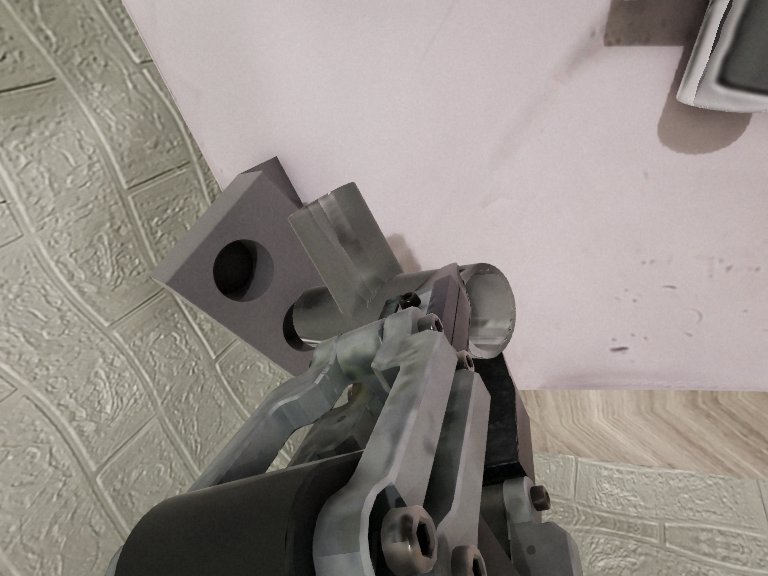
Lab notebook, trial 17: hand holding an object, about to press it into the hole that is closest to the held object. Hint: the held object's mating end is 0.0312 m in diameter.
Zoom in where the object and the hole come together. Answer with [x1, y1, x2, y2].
[190, 170, 440, 420]
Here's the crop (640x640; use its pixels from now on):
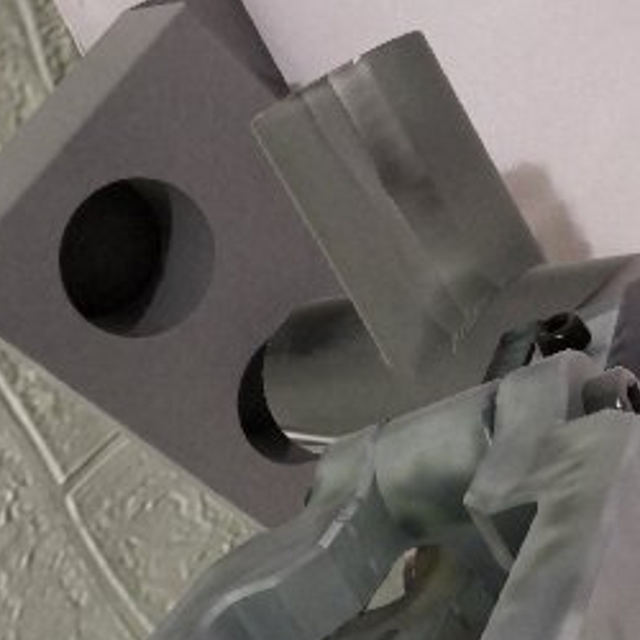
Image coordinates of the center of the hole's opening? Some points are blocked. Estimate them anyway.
[302, 394]
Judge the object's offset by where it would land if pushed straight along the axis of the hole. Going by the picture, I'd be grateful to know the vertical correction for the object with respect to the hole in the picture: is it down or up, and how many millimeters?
Down, 6.0 mm
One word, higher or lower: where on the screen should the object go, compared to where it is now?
lower
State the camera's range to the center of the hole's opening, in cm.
26.5 cm
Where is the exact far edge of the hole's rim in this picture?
[358, 414]
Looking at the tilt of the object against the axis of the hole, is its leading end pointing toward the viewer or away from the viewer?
away
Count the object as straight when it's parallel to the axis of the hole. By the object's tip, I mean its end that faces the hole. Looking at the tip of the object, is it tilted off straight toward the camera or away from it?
Away
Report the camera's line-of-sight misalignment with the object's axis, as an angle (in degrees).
31
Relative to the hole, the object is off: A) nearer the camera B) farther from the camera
A
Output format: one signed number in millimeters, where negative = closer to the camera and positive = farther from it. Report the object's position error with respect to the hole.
-15.6
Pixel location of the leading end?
[332, 375]
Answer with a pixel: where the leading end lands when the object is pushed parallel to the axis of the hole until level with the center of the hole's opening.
[255, 349]
